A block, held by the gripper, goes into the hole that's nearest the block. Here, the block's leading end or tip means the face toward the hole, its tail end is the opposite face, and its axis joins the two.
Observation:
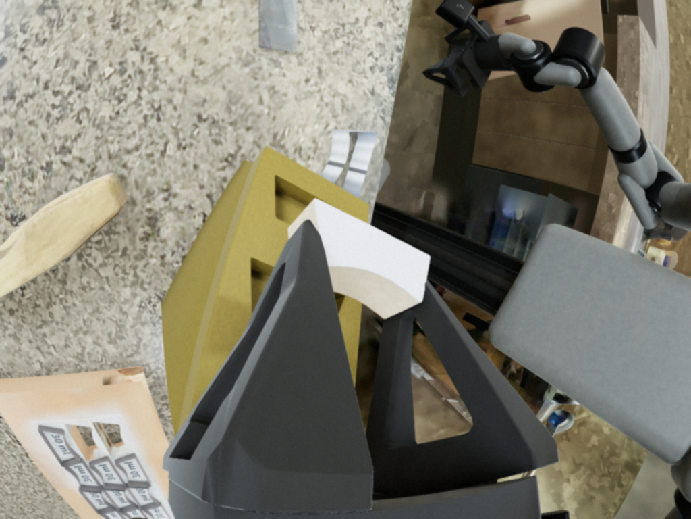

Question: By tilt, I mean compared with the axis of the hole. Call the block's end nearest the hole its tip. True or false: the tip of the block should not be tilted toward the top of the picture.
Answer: False

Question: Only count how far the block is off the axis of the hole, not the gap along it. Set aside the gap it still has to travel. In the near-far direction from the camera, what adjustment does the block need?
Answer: Move it farther from the camera.
